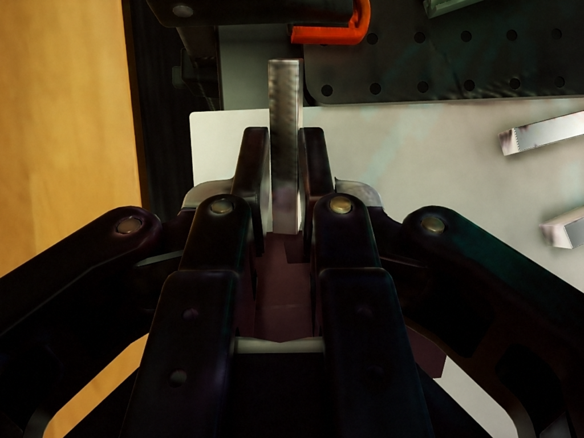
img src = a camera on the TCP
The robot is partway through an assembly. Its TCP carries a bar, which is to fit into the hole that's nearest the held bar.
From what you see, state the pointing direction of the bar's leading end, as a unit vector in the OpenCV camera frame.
[0.00, 0.90, 0.44]
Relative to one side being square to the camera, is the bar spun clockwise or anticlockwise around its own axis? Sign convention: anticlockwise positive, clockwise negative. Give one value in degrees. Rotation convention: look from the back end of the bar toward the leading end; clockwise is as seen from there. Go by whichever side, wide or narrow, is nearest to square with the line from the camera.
-8
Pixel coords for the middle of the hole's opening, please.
(302, 251)
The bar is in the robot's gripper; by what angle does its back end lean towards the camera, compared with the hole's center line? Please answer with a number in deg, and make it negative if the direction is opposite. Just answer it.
0
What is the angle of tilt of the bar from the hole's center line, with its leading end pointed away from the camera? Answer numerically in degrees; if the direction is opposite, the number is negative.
0
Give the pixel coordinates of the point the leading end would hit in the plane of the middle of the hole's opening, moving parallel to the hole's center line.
(287, 239)
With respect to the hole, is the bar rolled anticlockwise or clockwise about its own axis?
Clockwise
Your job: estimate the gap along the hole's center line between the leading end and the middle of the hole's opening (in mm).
4.9
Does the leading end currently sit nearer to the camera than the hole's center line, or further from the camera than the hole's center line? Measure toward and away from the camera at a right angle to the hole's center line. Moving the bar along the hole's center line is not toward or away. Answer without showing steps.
Further
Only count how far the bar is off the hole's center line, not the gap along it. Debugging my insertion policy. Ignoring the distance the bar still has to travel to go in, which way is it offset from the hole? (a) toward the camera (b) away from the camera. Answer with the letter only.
b
